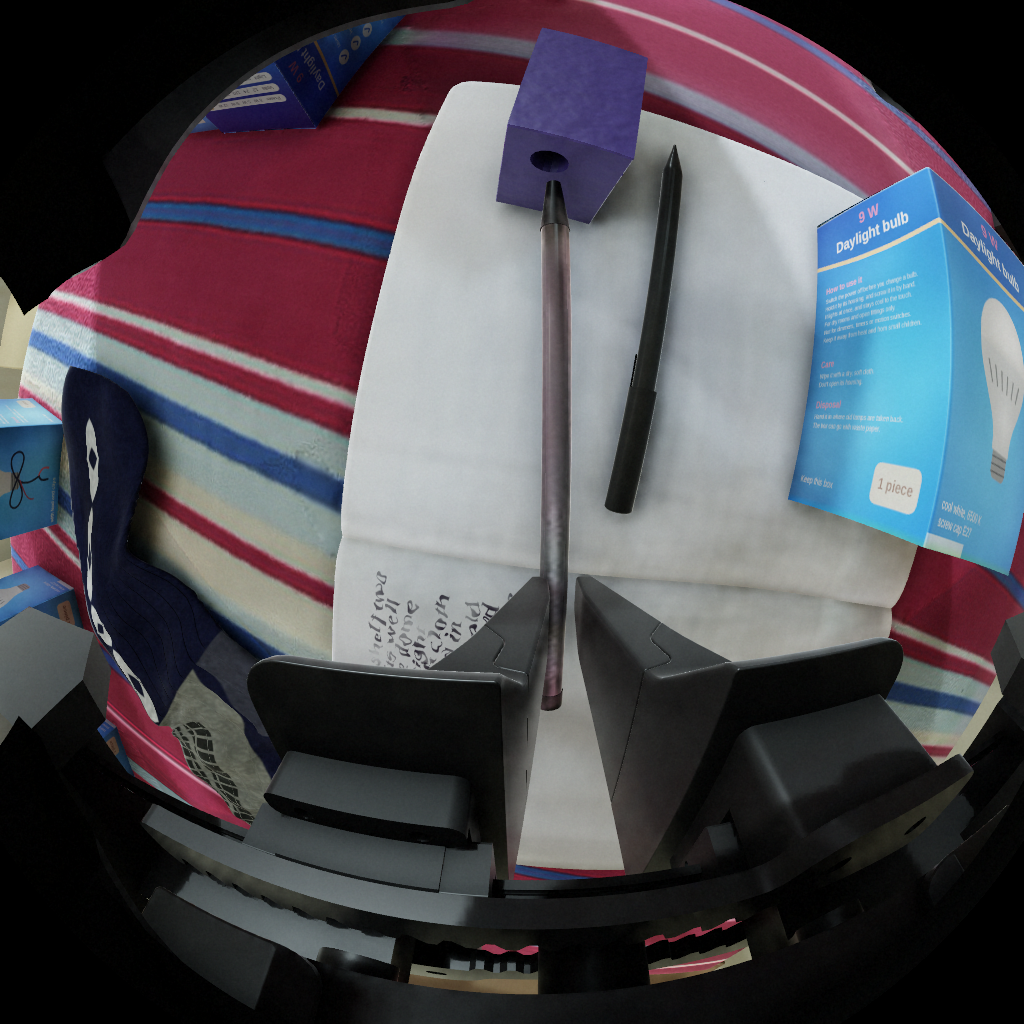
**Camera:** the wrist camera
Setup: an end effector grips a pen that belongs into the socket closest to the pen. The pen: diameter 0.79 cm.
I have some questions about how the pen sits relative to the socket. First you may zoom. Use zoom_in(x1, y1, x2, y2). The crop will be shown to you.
zoom_in(490, 140, 640, 290)
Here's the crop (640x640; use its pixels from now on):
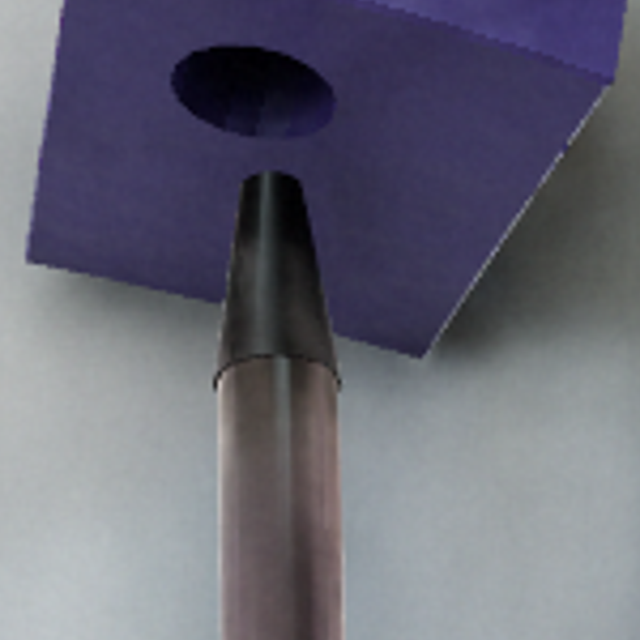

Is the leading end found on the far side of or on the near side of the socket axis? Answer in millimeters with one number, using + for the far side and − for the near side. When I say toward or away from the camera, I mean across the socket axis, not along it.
5.2

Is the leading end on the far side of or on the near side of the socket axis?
Far side

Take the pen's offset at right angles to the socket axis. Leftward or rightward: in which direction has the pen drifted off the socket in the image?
Rightward

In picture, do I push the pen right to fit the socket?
No

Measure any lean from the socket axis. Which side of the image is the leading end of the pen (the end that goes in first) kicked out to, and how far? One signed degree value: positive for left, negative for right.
11°

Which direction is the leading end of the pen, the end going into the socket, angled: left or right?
left

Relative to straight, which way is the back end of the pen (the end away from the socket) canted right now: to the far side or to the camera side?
Camera side

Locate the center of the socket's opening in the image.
(253, 93)

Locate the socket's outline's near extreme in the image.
(264, 47)

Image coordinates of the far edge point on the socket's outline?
(243, 136)

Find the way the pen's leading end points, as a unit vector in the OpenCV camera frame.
[0.01, -0.99, -0.16]

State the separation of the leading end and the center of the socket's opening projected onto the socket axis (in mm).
3.0 mm

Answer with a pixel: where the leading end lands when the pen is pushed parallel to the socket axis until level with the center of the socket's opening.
(278, 143)
